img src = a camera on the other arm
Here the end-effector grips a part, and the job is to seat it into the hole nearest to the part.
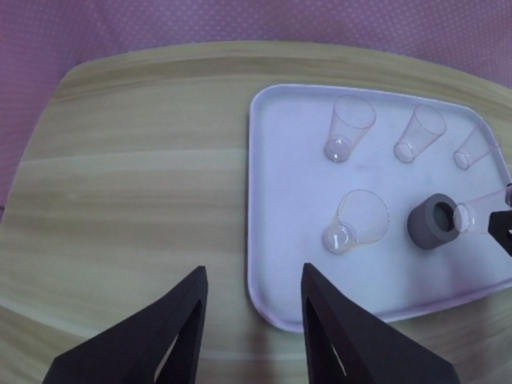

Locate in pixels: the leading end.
[461, 218]
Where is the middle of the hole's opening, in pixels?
[444, 216]
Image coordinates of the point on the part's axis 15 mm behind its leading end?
[475, 216]
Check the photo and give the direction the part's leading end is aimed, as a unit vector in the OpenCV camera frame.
[-0.13, 0.17, 0.98]
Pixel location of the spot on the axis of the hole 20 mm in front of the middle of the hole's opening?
[460, 207]
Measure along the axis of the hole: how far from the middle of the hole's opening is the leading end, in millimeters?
9 mm
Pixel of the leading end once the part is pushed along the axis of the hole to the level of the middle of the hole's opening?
[454, 222]
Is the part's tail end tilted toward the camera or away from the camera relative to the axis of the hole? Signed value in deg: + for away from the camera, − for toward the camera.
3.5
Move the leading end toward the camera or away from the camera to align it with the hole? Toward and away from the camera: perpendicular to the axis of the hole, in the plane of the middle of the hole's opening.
toward
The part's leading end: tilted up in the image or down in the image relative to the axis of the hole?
up
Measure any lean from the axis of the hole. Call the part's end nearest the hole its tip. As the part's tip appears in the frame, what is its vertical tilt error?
Tip tilted up
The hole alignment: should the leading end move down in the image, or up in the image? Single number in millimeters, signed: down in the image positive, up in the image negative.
-8
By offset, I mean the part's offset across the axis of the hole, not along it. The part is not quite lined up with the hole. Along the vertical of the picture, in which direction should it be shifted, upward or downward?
Upward
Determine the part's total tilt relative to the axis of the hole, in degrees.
16.4°
